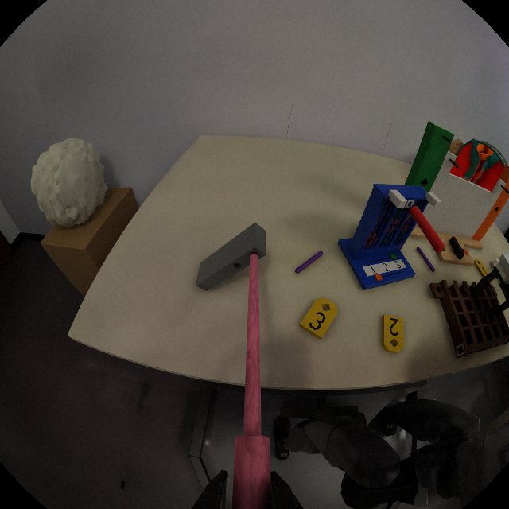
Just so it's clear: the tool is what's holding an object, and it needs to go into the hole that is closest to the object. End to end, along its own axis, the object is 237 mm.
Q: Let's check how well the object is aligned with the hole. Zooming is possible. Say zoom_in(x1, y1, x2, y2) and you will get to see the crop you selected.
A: zoom_in(210, 230, 310, 330)
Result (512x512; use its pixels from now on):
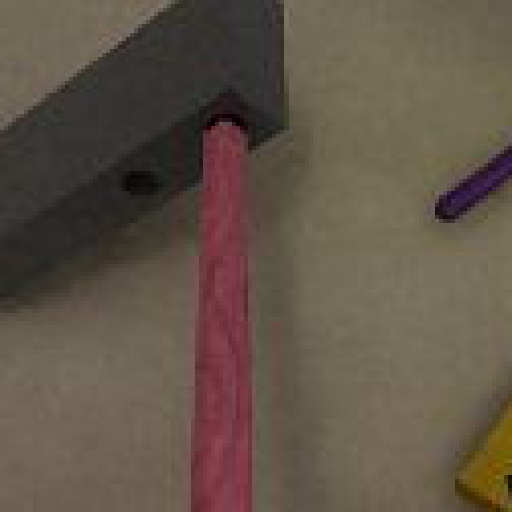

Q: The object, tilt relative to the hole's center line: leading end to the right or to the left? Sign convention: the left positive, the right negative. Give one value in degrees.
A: 0

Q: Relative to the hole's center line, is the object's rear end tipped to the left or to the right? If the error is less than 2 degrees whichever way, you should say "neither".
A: neither

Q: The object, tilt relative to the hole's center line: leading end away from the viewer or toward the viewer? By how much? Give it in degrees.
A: 20 degrees away

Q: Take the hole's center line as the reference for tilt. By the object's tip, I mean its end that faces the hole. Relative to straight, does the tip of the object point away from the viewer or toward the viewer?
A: away
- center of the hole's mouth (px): x=227, y=129
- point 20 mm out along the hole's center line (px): x=226, y=198
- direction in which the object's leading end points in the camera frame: [0.00, -0.48, 0.88]
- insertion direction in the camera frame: [0.01, -0.75, 0.66]
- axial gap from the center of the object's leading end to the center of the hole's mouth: 1.1 mm
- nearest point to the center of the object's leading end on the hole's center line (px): x=227, y=132
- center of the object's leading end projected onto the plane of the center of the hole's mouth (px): x=225, y=122
